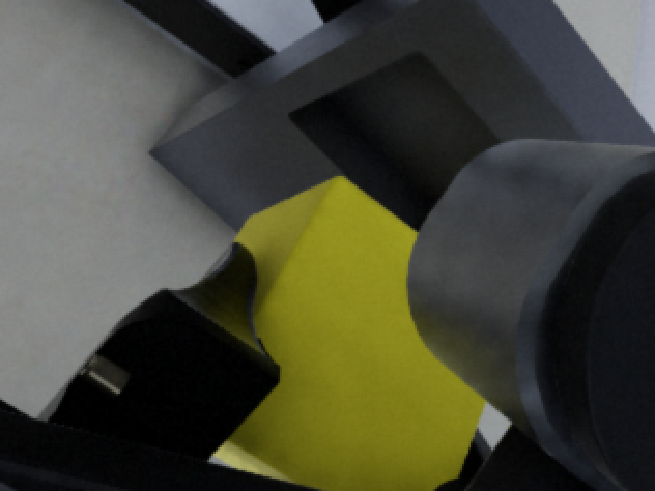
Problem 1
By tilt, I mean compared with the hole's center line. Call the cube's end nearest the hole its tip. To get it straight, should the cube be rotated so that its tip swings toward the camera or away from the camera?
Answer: Away from the camera

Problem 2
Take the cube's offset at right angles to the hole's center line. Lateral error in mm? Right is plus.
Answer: 3.6 mm

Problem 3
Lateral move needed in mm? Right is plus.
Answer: -3.6 mm

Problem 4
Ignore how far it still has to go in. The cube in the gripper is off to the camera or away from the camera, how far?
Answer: Away from the camera, 4.6 mm.

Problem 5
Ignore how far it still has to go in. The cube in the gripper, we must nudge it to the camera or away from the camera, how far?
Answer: To the camera, 4.6 mm.

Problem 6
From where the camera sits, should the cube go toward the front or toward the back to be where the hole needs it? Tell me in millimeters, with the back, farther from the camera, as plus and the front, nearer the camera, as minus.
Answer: -4.6 mm

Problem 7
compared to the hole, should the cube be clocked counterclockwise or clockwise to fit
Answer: clockwise

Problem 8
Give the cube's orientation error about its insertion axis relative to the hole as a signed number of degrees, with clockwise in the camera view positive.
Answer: -8°
